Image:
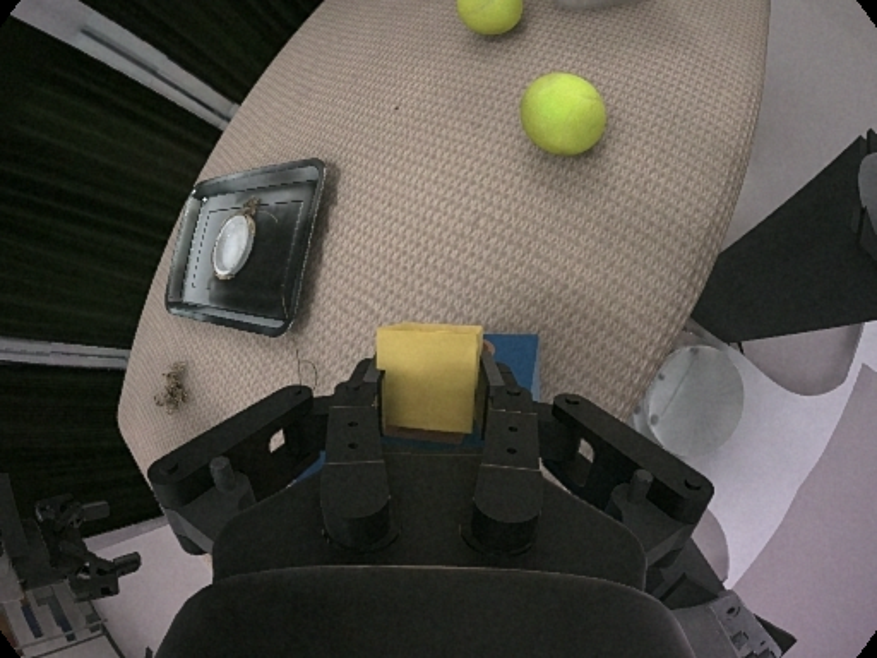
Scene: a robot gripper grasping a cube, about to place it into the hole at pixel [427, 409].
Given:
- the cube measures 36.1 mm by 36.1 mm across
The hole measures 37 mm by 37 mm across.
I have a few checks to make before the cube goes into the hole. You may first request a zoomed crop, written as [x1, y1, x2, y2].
[310, 260, 630, 580]
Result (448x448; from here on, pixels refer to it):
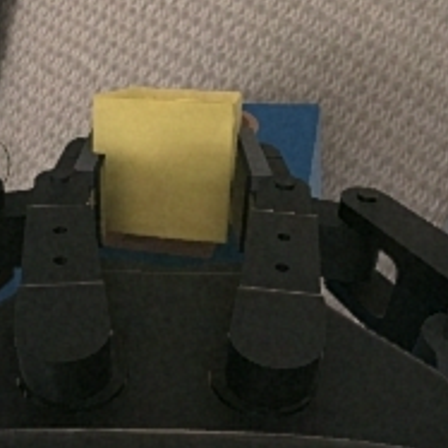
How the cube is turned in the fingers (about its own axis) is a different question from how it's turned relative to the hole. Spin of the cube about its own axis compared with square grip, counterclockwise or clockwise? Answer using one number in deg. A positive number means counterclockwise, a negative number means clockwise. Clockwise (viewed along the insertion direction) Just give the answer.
-10.4
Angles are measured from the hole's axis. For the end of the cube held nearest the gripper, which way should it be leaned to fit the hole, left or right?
left
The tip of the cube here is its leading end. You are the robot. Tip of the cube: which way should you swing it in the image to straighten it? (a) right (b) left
a
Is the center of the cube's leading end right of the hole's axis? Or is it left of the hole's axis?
Right
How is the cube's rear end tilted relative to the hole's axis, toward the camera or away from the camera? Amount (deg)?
17.6° away
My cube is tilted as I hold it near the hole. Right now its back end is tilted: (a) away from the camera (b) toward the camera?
a
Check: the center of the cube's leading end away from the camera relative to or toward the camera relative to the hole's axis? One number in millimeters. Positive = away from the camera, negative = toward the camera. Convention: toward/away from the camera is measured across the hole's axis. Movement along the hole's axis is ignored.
-21.7
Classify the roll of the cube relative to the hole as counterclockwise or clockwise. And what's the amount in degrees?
8.6° counterclockwise
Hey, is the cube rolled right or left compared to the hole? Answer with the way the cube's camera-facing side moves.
Right
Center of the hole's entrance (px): (164, 209)
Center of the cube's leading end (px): (170, 217)
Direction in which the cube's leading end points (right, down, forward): [-0.04, 1.00, 0.08]
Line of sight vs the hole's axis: 54.8°
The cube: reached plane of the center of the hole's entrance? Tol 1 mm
No
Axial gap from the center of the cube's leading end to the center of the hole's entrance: 12.0 mm
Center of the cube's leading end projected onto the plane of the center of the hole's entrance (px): (175, 248)
